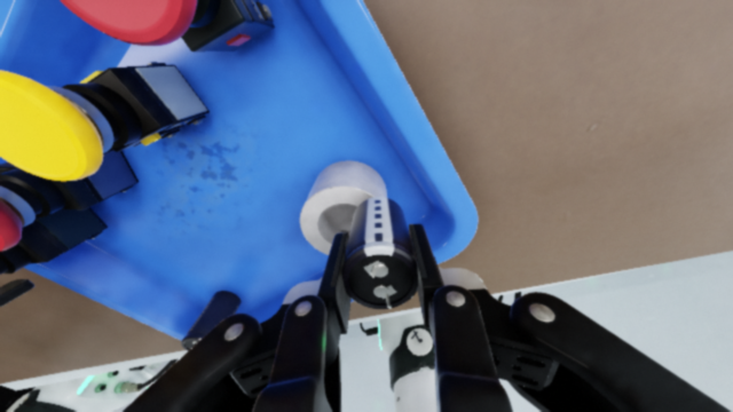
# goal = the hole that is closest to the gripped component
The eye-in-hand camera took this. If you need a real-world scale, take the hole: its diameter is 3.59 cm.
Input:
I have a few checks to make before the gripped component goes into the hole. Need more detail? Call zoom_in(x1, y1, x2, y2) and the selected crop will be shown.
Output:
zoom_in(260, 110, 510, 360)
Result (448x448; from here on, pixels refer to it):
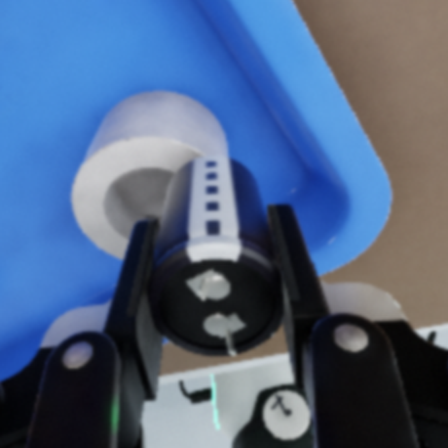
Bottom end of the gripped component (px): (213,197)
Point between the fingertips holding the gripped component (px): (216,241)
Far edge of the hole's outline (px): (152,245)
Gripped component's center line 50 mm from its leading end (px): (216,300)
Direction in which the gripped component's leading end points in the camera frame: [0.04, -0.39, 0.92]
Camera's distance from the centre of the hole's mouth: 14.8 cm
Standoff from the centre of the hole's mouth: 8 mm
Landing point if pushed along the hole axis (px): (212,183)
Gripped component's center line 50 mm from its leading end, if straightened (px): (219,327)
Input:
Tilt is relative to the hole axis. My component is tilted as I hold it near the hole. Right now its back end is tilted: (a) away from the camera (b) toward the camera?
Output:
b
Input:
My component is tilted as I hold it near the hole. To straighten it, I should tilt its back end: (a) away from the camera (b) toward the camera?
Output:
a
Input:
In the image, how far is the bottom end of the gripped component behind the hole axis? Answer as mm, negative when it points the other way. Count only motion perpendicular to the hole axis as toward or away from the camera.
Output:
-13
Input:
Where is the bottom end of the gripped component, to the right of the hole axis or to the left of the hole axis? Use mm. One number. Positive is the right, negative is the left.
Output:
21
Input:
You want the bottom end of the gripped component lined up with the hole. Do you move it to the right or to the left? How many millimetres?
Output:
Left, 21 mm
